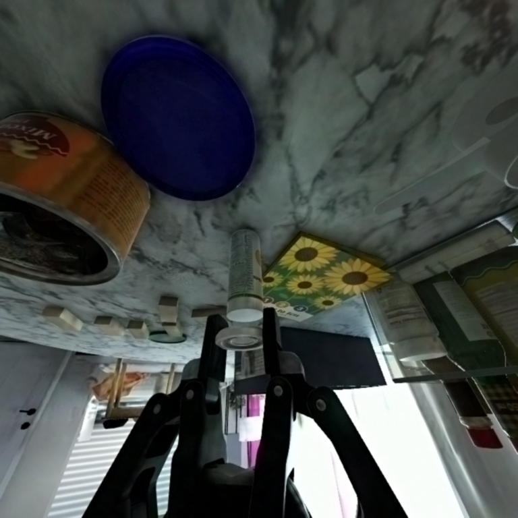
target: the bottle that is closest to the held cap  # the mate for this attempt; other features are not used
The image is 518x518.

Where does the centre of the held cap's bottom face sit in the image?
(242, 334)
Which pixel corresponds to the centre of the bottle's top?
(245, 316)
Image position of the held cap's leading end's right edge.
(267, 333)
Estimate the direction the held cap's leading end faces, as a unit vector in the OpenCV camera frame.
[-0.04, -0.77, 0.64]
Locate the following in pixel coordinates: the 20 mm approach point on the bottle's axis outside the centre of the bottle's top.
(245, 343)
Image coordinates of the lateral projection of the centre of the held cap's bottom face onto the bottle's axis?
(245, 341)
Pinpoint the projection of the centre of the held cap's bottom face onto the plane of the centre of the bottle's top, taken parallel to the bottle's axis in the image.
(242, 307)
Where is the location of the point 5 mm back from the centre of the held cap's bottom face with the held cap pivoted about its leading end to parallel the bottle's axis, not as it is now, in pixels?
(242, 342)
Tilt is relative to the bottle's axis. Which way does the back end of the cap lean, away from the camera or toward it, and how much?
Toward the camera, 3 degrees.
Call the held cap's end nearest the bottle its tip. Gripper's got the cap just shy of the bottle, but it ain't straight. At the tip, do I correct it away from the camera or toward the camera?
Toward
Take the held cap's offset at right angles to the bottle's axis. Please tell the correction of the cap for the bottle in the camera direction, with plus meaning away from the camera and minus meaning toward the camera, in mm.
+17.8 mm
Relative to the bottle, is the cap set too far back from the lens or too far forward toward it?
Too far forward toward the lens, 17.8 mm.
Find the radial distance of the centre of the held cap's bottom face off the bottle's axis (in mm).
17.9 mm
